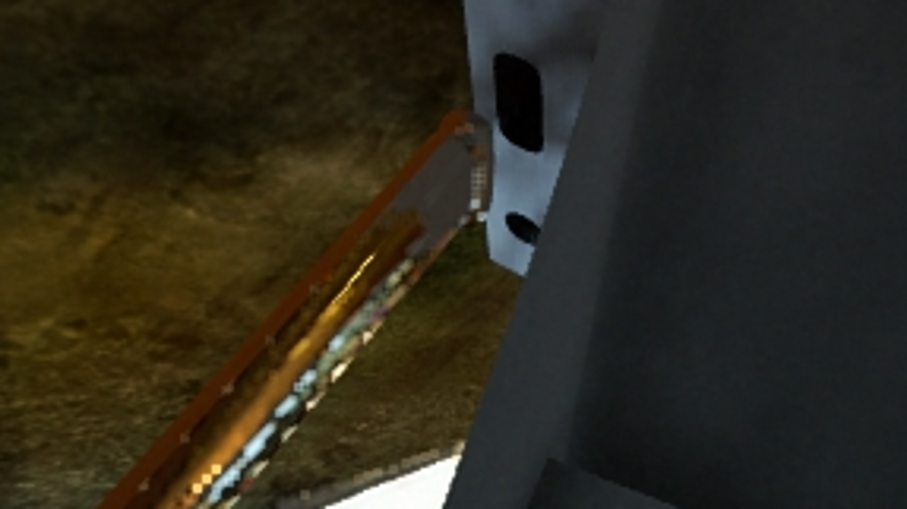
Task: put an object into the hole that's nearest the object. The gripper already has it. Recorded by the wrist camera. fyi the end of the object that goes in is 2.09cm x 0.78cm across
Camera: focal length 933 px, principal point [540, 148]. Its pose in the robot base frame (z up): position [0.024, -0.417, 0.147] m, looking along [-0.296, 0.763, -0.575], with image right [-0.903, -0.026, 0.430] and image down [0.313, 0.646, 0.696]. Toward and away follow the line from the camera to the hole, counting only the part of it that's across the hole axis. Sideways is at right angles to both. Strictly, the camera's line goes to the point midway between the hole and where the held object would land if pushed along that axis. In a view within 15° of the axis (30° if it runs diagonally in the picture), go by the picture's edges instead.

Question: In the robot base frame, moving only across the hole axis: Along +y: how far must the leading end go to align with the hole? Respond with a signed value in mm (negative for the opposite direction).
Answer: 0.2

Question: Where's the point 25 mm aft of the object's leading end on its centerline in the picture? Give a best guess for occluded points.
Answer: [389, 257]

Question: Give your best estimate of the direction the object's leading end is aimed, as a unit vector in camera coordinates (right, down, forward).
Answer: [0.43, -0.55, 0.72]

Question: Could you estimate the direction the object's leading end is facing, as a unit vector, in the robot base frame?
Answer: [-0.77, 0.18, -0.61]

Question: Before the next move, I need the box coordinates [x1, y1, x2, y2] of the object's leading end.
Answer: [455, 107, 498, 201]

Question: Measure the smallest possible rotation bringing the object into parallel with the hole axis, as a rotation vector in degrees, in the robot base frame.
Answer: [-7, 6, 10]

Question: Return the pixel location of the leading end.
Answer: [476, 155]

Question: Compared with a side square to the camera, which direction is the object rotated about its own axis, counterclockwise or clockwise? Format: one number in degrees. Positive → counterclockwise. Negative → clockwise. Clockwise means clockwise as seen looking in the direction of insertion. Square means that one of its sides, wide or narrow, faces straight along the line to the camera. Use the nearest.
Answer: 30

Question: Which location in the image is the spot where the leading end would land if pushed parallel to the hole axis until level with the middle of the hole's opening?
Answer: [520, 104]

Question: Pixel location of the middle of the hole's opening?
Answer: [518, 104]

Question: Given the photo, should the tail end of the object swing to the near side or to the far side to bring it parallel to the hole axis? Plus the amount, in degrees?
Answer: 14° to the far side

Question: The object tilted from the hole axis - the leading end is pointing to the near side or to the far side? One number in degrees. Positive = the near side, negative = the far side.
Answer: -14

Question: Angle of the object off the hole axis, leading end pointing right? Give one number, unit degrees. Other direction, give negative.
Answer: 0
